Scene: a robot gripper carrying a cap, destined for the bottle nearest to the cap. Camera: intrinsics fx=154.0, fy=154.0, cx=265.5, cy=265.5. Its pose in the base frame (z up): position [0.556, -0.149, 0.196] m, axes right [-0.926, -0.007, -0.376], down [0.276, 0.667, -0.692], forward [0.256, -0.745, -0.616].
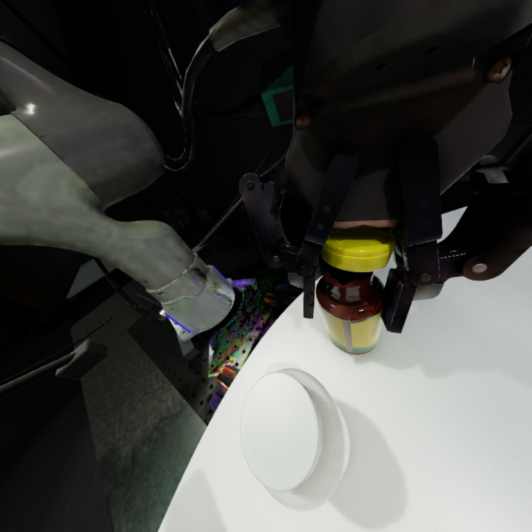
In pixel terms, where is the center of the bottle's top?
(345, 269)
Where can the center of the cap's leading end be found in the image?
(352, 255)
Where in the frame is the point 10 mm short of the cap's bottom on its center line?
(355, 242)
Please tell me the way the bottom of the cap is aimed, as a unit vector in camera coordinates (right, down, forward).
[0.14, 0.84, 0.52]
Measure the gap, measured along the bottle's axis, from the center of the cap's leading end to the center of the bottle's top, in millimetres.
8.1 mm
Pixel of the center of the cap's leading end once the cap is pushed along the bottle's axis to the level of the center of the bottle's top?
(353, 264)
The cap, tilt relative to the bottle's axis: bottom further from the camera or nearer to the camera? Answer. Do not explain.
Nearer
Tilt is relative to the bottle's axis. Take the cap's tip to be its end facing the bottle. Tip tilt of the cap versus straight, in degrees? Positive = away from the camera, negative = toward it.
-14°
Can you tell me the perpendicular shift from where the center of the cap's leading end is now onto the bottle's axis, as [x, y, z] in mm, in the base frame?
[6.1, 3.2, 0.0]
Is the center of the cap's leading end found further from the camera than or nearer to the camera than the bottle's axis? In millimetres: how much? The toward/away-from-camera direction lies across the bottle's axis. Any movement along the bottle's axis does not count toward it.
Further, 4.9 mm
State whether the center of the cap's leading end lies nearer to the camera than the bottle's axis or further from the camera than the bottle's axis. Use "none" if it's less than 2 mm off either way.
Further
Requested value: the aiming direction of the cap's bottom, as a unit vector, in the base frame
[0.24, 0.18, -0.95]
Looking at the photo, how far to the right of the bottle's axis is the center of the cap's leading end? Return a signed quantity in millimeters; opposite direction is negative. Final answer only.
4.8
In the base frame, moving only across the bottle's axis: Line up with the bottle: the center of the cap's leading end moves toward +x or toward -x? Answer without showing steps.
+x
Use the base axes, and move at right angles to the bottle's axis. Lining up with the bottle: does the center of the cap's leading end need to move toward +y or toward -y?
+y
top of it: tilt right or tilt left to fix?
left
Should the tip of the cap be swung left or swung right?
It should be swung right.
